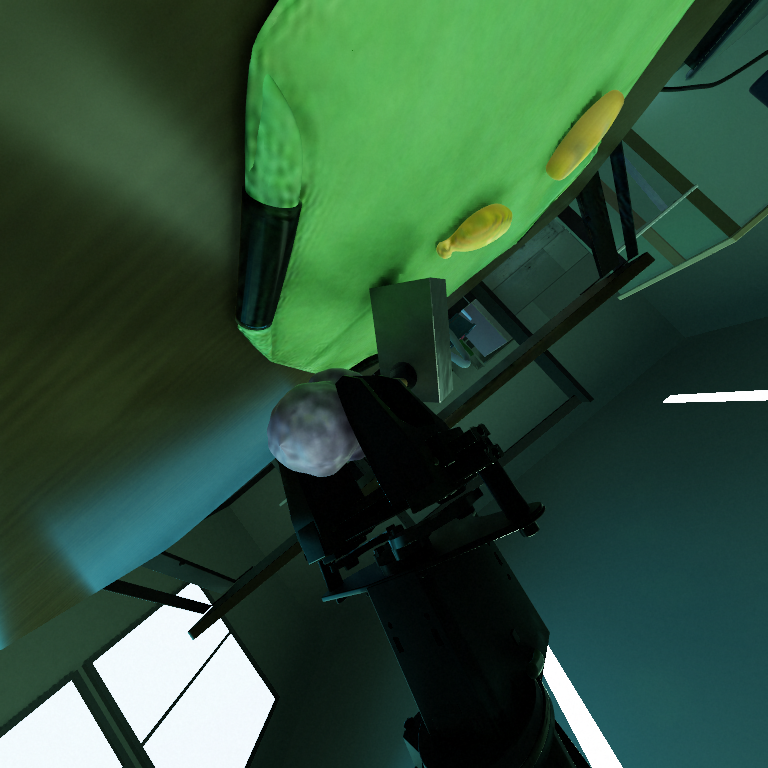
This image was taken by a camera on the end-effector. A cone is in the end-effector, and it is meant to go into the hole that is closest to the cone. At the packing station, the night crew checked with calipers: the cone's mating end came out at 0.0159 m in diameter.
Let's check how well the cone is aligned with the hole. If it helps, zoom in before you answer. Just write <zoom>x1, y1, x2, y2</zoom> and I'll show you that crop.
<zoom>350, 340, 450, 440</zoom>
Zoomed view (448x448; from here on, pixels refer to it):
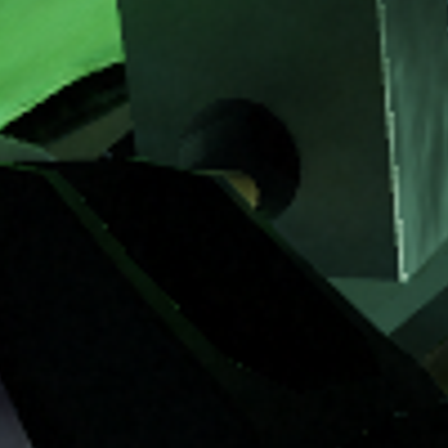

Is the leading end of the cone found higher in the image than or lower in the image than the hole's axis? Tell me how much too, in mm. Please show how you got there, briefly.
Leading end at x=244, y=190, hole at x=237, y=163
Gap along the axis ≈ 1.4 mm
Pushed straight in, it lands at x=248, y=187
Its miss has a component of 22.1 px down in the image
Scale that way ≈ 7.11 px/mm
Offset = 22.1 / 7.11 = 3.1 mm
=> 3.1 mm lower
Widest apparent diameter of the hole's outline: 134 px
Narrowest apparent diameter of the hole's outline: 118 px
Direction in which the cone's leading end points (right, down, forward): [0.51, -0.23, 0.83]
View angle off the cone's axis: 30°
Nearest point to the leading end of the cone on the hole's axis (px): x=232, y=166
